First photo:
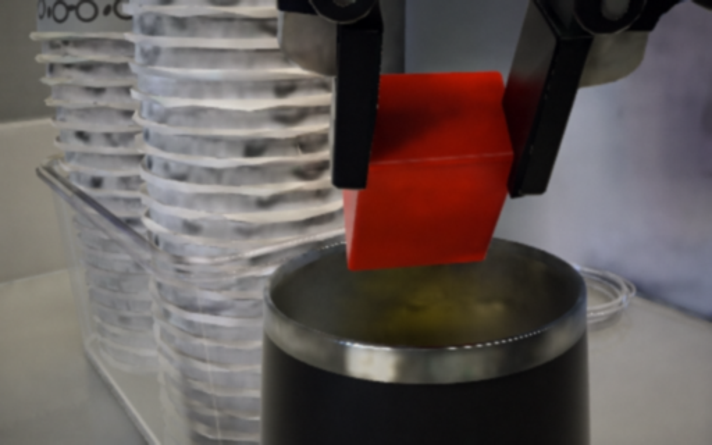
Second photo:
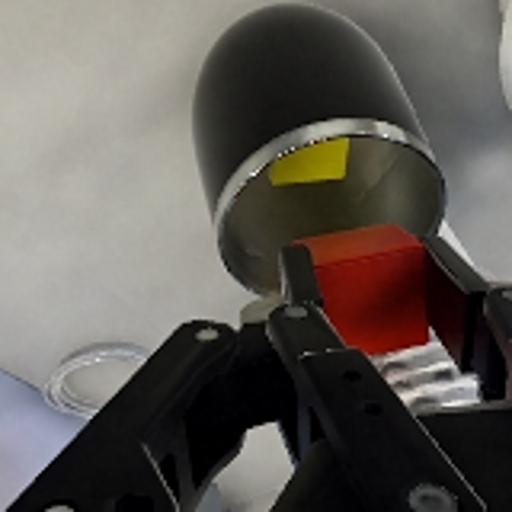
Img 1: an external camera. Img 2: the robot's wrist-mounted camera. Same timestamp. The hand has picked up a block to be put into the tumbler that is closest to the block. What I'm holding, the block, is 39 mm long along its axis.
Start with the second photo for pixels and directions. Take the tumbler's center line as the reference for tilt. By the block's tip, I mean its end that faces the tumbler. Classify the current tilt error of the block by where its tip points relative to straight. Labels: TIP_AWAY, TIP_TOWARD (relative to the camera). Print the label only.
TIP_AWAY
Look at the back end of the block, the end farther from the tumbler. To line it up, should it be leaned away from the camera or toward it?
Away
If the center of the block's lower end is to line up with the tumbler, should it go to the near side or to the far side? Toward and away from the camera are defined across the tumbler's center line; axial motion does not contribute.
near side
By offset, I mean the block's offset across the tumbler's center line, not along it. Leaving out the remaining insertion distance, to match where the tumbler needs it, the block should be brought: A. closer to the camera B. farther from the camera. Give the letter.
A
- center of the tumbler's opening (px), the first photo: (421, 280)
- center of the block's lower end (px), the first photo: (410, 226)
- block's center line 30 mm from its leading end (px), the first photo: (429, 133)
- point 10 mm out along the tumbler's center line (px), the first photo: (421, 242)
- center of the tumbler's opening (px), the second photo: (333, 229)
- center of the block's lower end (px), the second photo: (343, 271)
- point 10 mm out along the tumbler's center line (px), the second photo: (340, 250)
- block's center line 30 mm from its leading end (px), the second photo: (362, 306)
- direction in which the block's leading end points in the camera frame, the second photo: [-0.04, -0.25, 0.97]
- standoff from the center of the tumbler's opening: 11.6 mm
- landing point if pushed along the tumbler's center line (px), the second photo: (335, 247)
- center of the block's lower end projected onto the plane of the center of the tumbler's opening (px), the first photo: (410, 268)
